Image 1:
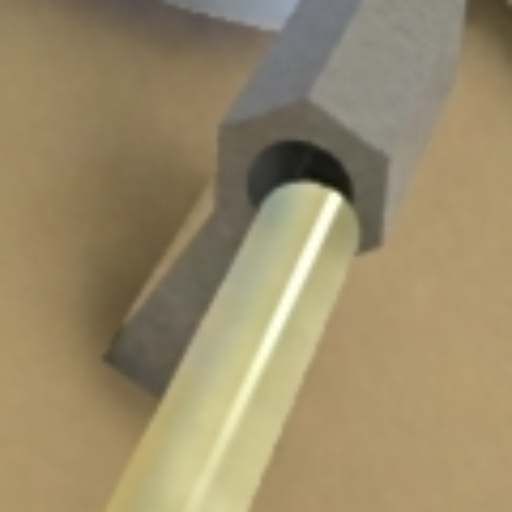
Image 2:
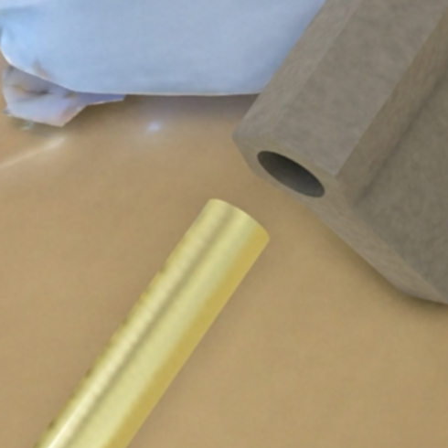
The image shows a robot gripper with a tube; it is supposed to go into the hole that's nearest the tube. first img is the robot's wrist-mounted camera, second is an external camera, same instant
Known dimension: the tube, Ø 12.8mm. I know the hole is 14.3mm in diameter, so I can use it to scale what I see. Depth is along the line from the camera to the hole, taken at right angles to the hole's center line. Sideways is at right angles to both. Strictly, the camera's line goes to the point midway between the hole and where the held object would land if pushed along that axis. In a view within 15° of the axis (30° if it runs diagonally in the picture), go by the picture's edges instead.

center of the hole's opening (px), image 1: (299, 189)
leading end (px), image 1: (308, 229)
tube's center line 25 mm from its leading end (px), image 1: (260, 333)
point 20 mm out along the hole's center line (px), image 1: (258, 265)
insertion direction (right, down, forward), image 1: [0.24, -0.49, 0.84]
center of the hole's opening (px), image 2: (290, 174)
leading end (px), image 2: (238, 220)
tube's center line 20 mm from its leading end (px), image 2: (175, 310)
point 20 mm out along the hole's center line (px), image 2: (231, 260)
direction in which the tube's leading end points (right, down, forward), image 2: [0.59, -0.79, 0.17]
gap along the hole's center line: 14 mm
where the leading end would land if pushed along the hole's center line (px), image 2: (281, 158)
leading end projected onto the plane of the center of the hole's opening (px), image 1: (335, 176)

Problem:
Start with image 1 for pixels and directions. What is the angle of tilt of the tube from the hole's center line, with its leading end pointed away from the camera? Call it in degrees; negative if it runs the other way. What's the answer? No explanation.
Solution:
1

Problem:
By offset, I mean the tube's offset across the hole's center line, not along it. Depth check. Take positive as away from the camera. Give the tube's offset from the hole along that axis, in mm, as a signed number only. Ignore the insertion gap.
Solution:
-4
